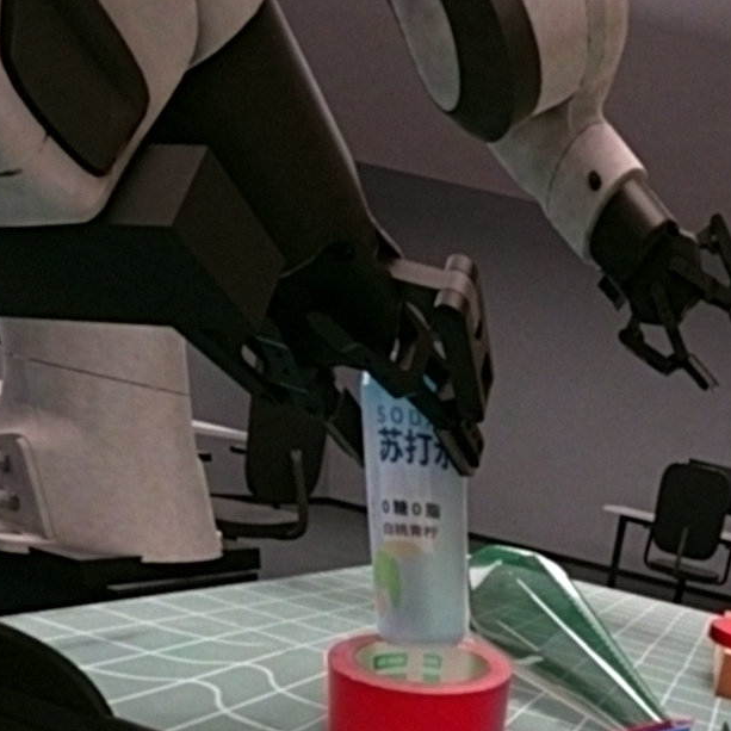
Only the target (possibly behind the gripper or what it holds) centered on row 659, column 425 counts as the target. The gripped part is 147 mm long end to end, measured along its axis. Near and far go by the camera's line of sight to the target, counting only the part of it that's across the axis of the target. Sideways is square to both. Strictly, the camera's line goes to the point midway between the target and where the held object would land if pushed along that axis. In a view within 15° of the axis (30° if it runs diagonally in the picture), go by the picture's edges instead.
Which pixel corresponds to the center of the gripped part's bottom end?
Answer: (424, 642)

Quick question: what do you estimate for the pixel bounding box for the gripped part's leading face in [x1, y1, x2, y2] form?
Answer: [384, 637, 462, 648]

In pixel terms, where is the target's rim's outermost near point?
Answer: (424, 682)

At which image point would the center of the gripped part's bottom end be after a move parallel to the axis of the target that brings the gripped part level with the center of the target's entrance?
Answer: (423, 652)

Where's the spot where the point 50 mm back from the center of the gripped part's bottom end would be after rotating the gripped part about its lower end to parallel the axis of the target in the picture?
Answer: (429, 560)

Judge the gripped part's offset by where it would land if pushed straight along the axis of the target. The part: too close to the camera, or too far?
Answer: Too far

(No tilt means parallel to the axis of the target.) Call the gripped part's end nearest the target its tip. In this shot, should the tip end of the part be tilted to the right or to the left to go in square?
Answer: It should be tilted to the left.

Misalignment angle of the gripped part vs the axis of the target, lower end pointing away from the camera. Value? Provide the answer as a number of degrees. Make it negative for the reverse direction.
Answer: -9

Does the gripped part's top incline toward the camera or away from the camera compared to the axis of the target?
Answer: Away
